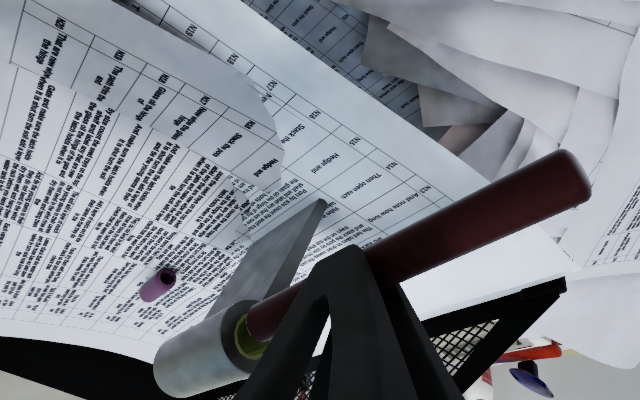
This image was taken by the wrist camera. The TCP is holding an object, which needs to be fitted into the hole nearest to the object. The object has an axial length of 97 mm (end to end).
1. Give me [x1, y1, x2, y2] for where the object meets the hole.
[200, 270, 300, 370]
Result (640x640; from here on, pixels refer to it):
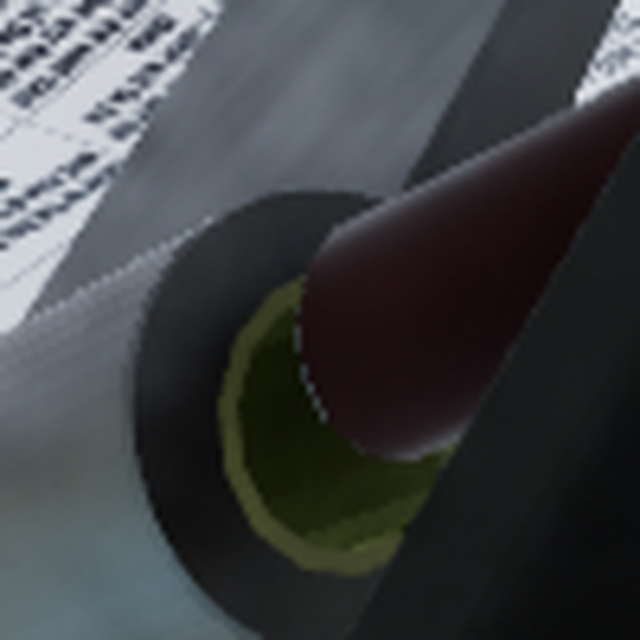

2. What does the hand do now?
Tilt the object's tail end 9.2° closer to the camera, pivoting on its leading end. Move the object 2.6 mm down in the image. Then slide it straight in.
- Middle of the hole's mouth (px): (343, 418)
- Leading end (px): (368, 346)
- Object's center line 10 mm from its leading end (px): (507, 280)
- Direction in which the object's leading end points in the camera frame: [-0.70, 0.44, 0.56]
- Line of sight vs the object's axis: 42.6°
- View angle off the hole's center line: 32.5°

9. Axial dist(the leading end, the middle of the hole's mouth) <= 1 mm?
No
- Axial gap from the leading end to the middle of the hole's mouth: 3.9 mm
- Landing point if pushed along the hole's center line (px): (326, 365)
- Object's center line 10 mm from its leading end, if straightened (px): (483, 293)
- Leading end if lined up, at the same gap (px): (385, 399)
